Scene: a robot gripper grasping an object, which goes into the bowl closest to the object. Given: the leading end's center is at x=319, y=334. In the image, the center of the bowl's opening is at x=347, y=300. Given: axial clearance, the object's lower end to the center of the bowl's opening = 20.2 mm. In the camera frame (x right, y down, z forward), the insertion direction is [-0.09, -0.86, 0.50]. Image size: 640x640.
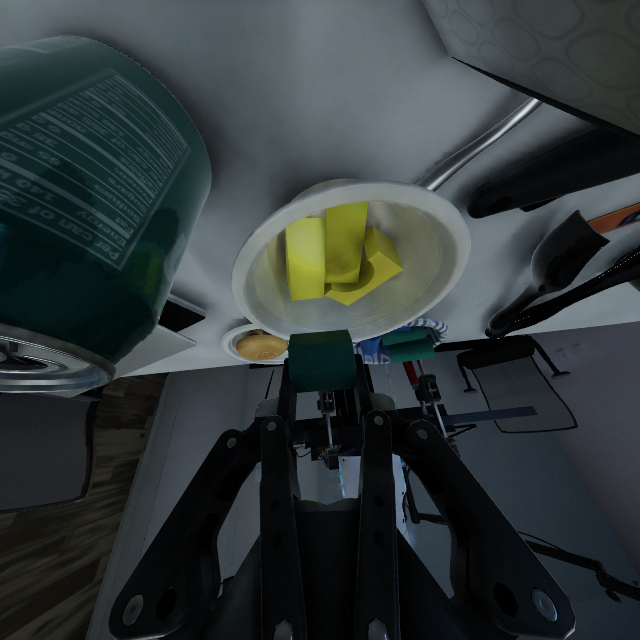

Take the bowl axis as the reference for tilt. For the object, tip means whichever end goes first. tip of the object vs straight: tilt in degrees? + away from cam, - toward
-9.9°
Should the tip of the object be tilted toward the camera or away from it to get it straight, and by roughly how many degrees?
Away from the camera, 9.9°
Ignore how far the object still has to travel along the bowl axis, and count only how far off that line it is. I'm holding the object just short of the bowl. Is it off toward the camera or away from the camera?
It's off away from the camera.
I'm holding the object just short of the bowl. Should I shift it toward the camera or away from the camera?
I should shift it toward the camera.
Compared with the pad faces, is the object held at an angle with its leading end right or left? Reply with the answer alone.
Left
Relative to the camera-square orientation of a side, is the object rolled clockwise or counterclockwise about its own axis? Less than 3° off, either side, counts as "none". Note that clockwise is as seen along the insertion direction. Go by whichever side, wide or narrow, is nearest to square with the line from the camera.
none
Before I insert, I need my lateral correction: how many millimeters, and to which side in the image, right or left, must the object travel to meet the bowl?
23 mm, right
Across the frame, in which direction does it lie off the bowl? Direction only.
left
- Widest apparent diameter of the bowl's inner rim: 215 px
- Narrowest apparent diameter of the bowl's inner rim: 131 px
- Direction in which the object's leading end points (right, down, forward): [-0.08, -0.93, 0.35]
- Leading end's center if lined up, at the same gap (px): x=352, y=324
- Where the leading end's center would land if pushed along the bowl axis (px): x=317, y=311
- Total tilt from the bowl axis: 10.0°
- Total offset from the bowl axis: 25 mm
